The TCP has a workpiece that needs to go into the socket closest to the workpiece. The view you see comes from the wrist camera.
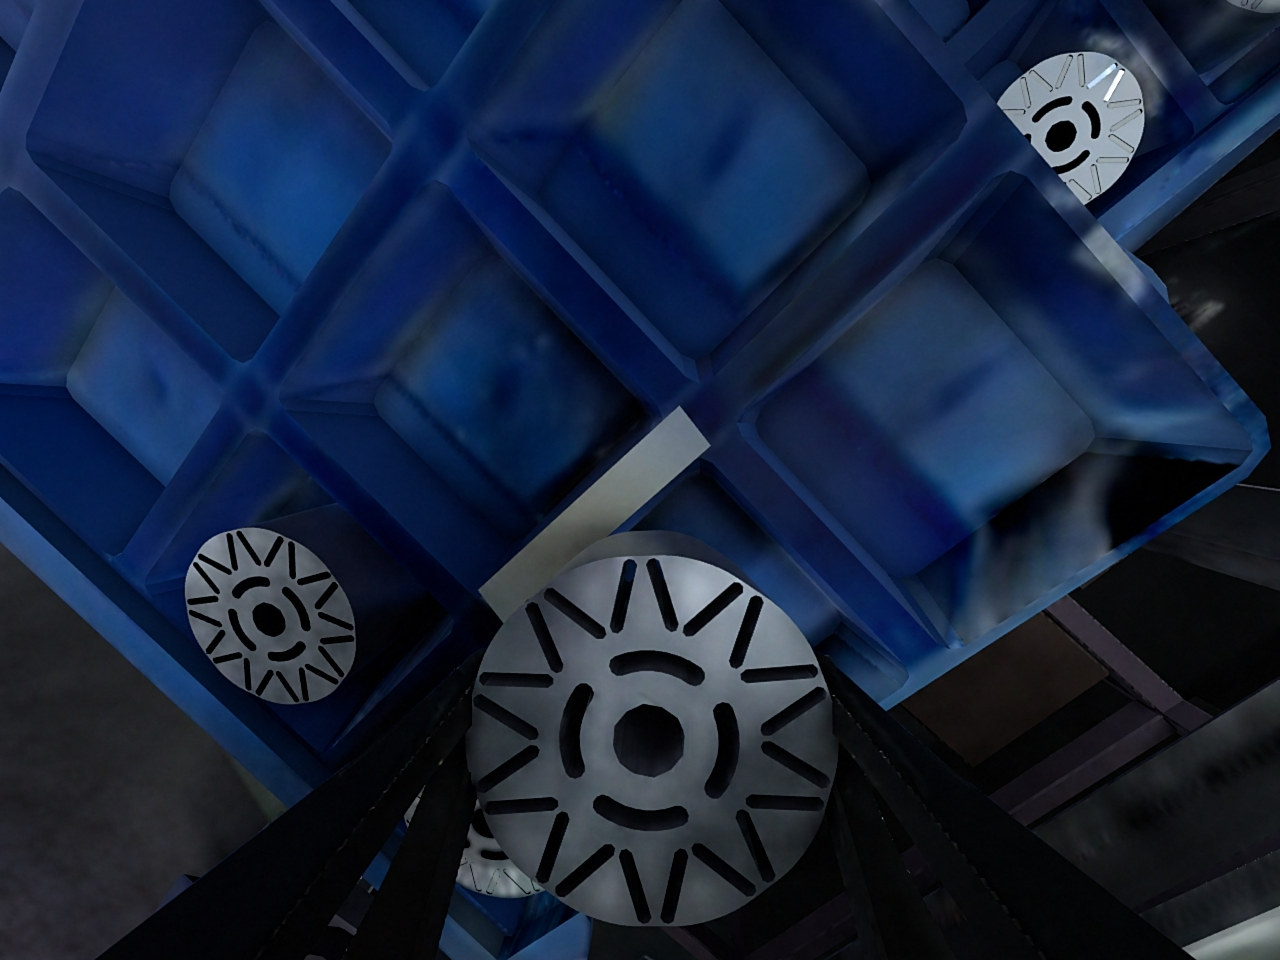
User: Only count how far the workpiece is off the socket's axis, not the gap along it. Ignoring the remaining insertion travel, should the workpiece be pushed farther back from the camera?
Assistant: Yes.
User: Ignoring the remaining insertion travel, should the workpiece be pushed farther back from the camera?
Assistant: Yes.
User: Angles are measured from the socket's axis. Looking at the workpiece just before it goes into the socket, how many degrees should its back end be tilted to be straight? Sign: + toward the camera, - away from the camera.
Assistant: -10.9°
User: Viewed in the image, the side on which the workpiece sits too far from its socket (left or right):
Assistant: Left
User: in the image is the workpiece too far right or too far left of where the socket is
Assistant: too far left
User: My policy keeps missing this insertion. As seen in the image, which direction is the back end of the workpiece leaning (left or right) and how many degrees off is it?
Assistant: Right, 4.7 degrees
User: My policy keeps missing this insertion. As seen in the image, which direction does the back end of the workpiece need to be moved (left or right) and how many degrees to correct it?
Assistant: Left, 4.7 degrees
